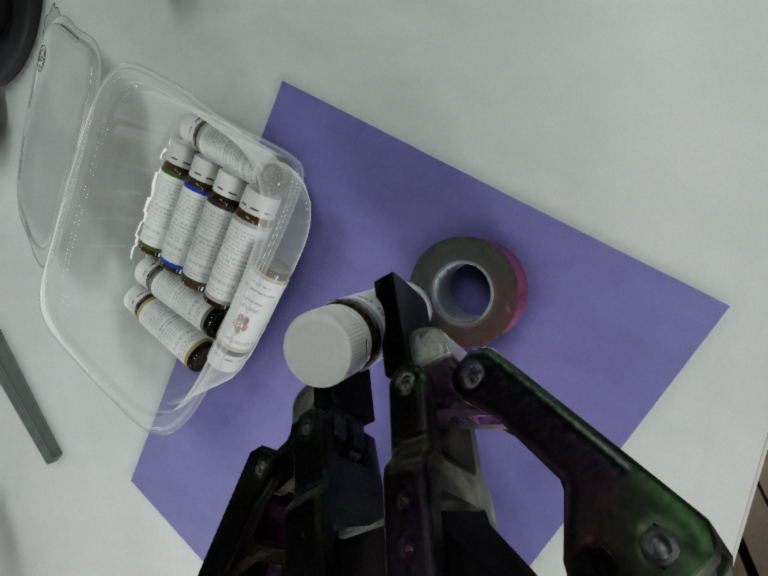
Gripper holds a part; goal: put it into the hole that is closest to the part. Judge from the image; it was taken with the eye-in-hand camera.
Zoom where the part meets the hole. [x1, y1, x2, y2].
[240, 100, 590, 450]
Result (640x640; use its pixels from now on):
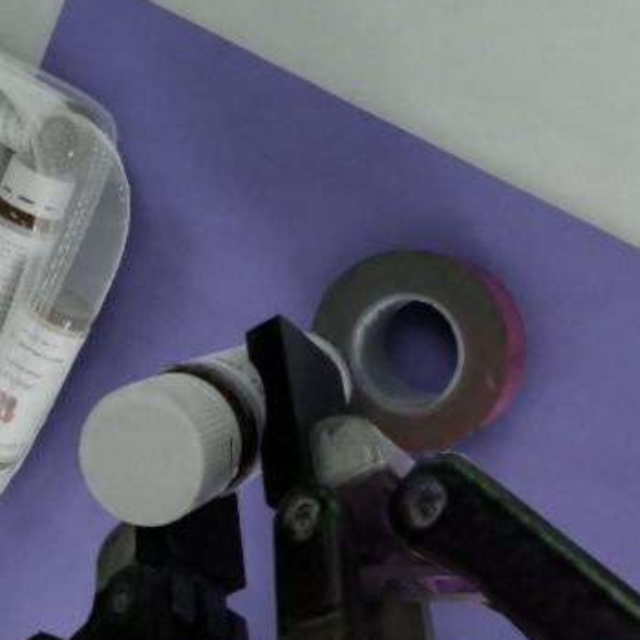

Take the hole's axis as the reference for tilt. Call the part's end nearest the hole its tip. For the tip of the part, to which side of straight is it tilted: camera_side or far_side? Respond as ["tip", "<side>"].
["tip", "far_side"]

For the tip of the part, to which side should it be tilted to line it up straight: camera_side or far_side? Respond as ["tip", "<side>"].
["tip", "camera_side"]

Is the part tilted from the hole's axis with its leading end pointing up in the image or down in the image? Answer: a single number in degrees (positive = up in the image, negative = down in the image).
3

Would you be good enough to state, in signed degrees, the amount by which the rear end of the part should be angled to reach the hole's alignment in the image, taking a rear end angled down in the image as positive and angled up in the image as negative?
-3°

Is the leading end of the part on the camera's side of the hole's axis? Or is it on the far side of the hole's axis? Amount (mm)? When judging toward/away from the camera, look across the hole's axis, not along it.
16 mm to the far side

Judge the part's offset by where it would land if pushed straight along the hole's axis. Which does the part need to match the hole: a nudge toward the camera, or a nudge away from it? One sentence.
It needs a nudge toward the camera.

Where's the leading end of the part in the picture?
(306, 380)

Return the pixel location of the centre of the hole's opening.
(405, 352)

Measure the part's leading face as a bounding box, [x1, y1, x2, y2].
[259, 330, 355, 429]

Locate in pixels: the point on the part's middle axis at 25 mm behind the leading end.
(266, 398)

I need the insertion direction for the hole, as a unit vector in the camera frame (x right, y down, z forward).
[0.44, -0.07, 0.89]

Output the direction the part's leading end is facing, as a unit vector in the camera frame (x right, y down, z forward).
[0.37, -0.11, 0.92]

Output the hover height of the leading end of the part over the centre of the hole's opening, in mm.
27

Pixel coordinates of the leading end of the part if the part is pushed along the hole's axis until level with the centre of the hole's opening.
(348, 369)

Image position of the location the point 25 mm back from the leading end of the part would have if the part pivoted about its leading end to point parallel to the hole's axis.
(257, 393)
